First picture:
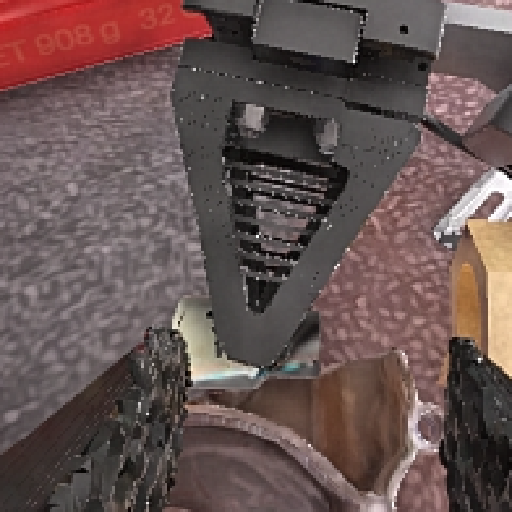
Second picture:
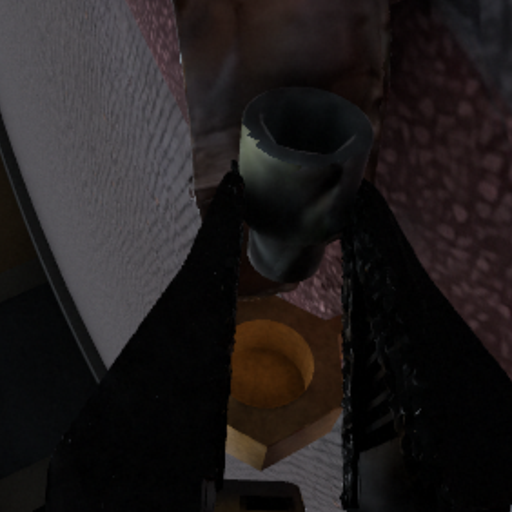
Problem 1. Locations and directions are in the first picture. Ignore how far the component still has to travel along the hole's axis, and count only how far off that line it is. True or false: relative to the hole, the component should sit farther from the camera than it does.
False

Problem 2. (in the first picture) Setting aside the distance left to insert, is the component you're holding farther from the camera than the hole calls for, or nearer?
Farther

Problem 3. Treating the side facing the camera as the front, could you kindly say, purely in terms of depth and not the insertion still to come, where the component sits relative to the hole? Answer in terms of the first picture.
Behind it

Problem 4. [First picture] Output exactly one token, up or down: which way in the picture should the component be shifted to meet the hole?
up

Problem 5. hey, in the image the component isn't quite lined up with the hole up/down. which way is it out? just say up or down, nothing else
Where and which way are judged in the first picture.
down
